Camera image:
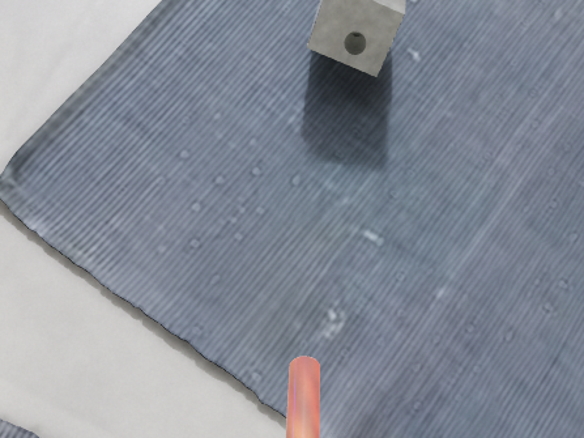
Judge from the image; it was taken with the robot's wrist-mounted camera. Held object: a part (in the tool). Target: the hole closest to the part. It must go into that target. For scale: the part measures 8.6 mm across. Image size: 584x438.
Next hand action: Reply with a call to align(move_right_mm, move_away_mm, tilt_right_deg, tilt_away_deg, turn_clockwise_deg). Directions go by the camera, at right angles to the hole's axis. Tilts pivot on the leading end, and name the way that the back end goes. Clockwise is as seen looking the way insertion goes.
align(0.4, 2.8, -5, 2, 0)
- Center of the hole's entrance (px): (355, 43)
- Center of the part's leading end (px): (304, 365)
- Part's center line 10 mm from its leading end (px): (304, 393)
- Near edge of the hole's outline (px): (356, 31)
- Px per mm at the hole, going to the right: 2.0
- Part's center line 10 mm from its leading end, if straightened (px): (300, 394)
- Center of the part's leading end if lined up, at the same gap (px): (305, 372)
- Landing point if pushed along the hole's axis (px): (355, 37)
